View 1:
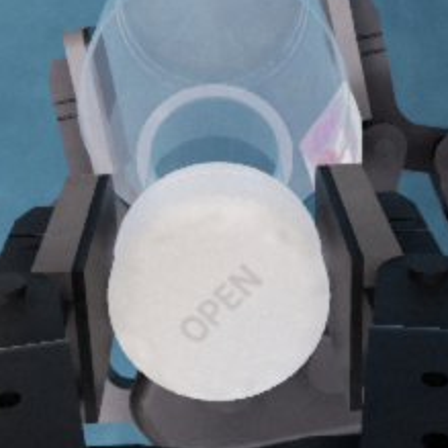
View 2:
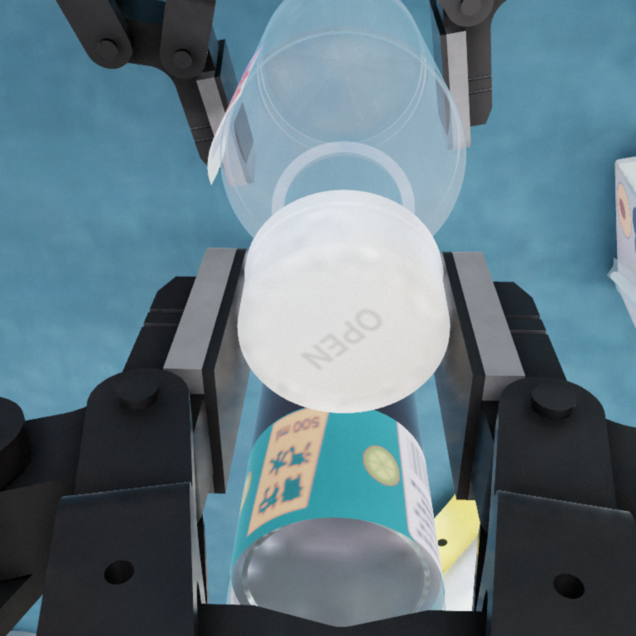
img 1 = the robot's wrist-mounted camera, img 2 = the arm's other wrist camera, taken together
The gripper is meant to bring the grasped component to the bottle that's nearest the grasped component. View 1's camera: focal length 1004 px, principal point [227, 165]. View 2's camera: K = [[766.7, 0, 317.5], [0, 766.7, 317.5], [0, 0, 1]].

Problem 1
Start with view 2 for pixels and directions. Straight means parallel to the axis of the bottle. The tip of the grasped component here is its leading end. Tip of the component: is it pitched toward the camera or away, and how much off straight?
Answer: Toward, 7°
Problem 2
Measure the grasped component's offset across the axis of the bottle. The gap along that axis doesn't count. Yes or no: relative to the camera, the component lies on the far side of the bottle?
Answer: No
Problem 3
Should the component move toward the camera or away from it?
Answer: away
